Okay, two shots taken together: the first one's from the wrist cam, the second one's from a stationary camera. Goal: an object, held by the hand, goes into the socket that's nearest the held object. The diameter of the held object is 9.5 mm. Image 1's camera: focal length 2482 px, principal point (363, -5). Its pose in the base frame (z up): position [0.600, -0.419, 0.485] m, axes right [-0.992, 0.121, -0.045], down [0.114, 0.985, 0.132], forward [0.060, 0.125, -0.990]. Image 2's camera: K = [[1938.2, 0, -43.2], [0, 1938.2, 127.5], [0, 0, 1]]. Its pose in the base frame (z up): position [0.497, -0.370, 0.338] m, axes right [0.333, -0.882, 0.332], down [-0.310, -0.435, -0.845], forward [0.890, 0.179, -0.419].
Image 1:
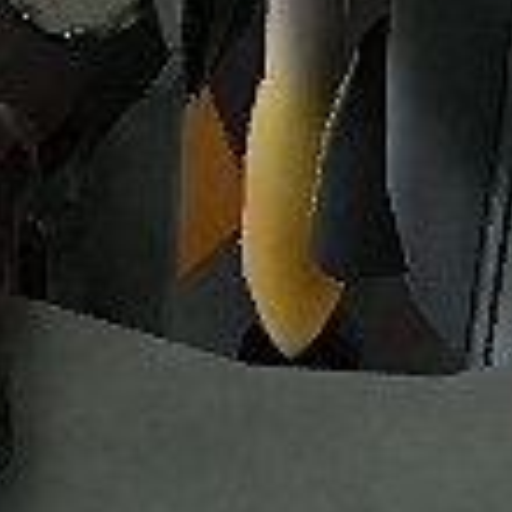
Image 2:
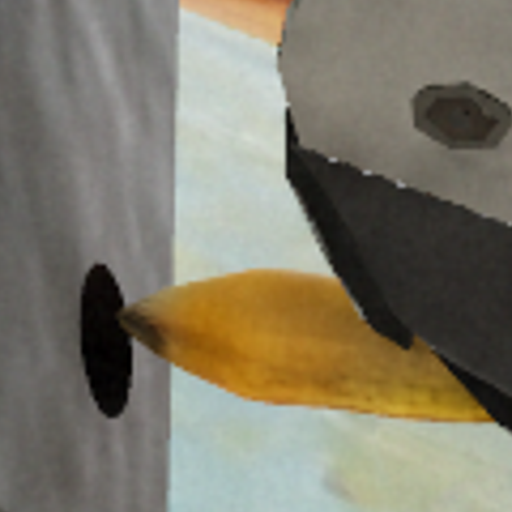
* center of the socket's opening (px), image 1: (300, 349)
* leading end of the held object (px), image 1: (291, 358)
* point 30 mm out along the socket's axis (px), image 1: (248, 113)
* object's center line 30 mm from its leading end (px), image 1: (305, 81)
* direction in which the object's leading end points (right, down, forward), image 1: [-0.06, 0.83, 0.55]
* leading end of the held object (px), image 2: (115, 316)
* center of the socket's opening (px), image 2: (106, 340)
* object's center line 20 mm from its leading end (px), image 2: (380, 351)
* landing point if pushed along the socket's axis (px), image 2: (104, 317)
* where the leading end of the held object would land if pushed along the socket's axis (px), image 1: (292, 364)
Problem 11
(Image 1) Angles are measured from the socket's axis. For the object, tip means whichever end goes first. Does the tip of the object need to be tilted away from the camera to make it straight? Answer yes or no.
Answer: yes
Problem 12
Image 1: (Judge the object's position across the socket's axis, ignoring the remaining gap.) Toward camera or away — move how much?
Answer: 1.4 mm away from the camera.
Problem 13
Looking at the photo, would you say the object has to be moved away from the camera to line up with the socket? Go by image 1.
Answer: Yes
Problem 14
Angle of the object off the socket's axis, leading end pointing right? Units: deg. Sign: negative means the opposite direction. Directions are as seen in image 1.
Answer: -11.8
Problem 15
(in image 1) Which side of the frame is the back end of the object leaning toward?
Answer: Right
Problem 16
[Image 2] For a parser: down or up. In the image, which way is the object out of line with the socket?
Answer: up
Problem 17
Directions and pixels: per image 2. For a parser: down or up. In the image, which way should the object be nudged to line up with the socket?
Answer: down
